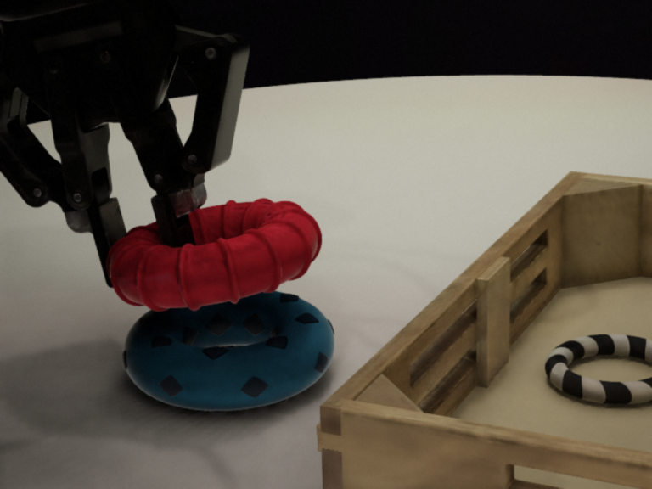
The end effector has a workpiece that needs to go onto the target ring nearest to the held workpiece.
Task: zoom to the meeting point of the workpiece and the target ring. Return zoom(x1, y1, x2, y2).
zoom(60, 150, 360, 450)
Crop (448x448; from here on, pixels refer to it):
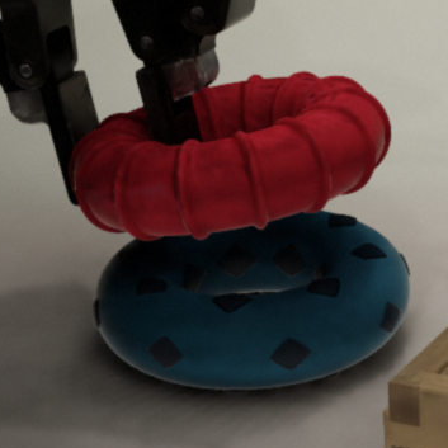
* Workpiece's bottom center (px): [238, 198]
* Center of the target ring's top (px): [250, 249]
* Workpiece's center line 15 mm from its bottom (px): [229, 151]
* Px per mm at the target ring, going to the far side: 1.3
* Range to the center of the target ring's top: 68.5 cm
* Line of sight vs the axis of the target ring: 68°
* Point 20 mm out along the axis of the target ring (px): [245, 188]
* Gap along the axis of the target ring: 17.9 mm
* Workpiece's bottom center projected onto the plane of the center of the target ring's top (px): [242, 253]

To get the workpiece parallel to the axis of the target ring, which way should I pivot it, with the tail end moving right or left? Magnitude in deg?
7° right

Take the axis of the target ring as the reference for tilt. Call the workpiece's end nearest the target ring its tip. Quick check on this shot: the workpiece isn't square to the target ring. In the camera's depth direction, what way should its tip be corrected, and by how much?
Away from the camera, 5°

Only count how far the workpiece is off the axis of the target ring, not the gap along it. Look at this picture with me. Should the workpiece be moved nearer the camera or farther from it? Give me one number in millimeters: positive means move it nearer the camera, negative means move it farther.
-2.6 mm

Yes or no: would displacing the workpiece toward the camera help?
No
